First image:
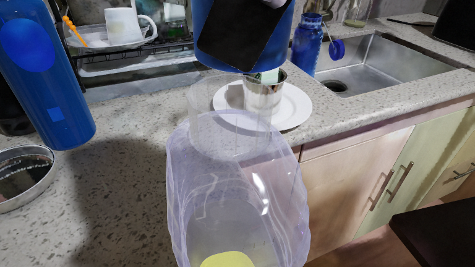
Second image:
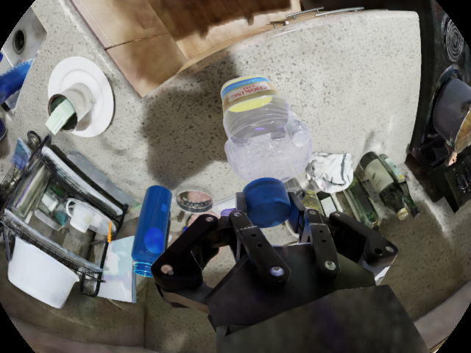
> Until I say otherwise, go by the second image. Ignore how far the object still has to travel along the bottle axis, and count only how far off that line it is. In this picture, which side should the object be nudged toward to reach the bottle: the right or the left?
It should be nudged toward the right.
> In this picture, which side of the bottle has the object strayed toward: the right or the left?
It has strayed toward the left.
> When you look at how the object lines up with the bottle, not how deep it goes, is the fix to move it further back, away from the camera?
Yes
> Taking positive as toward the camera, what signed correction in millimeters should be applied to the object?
-10.1 mm
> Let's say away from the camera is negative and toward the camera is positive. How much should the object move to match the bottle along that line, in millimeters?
-10.1 mm
